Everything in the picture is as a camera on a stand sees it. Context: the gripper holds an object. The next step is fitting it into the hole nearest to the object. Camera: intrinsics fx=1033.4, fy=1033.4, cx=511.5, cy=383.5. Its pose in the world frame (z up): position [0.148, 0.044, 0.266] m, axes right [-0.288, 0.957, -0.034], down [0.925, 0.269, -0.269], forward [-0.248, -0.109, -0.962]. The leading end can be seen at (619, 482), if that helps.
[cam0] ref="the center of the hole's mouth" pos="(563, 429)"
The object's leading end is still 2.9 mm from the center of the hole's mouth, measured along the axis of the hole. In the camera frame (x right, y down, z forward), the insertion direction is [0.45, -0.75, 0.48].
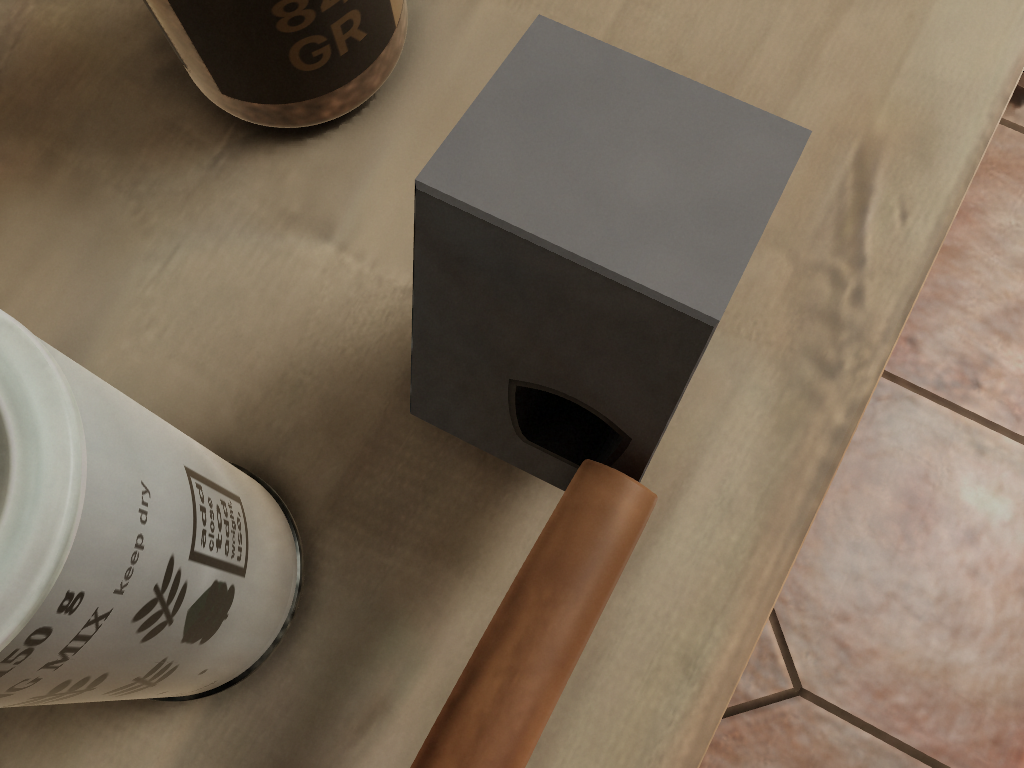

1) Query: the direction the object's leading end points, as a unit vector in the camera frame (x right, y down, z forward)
[0.48, -0.82, 0.30]
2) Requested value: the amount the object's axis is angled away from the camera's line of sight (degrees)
74.6°
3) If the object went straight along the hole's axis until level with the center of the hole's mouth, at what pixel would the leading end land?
(627, 468)
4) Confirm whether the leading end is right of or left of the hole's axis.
Right
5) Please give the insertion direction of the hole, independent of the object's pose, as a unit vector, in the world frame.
[-0.95, 0.18, -0.27]
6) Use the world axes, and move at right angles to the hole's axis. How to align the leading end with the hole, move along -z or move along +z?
+z
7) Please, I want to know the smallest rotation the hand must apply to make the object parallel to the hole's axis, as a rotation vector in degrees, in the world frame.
[-3, -11, 2]
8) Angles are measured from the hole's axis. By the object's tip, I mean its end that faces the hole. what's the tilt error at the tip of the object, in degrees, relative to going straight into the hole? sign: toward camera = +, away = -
+11.3°
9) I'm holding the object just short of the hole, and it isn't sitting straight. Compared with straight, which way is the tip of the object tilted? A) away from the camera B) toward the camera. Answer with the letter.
B
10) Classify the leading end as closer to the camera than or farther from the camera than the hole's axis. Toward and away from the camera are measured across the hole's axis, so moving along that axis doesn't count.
Farther
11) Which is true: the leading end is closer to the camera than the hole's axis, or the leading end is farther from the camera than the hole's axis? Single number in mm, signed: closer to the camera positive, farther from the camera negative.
-2
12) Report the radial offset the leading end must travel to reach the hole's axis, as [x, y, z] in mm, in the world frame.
[-2.7, -11.0, 2.2]
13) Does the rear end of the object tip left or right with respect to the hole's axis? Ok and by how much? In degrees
Left, 1.0°
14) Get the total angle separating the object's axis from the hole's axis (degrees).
11.4°
